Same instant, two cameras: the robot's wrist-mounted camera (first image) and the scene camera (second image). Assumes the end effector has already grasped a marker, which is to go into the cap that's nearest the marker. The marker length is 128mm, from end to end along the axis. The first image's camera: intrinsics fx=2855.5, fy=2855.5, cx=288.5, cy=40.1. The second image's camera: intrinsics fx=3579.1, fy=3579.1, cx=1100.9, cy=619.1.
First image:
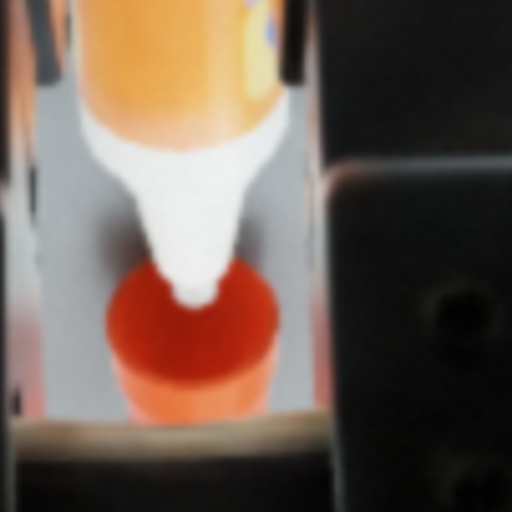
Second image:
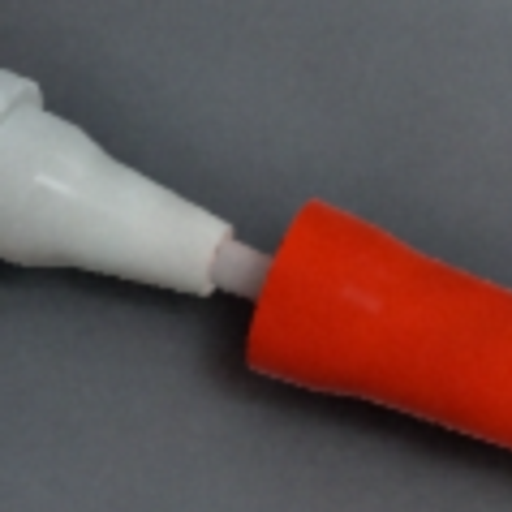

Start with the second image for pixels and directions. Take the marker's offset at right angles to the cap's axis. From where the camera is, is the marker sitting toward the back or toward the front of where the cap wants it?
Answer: back
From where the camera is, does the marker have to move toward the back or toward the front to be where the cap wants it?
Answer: front
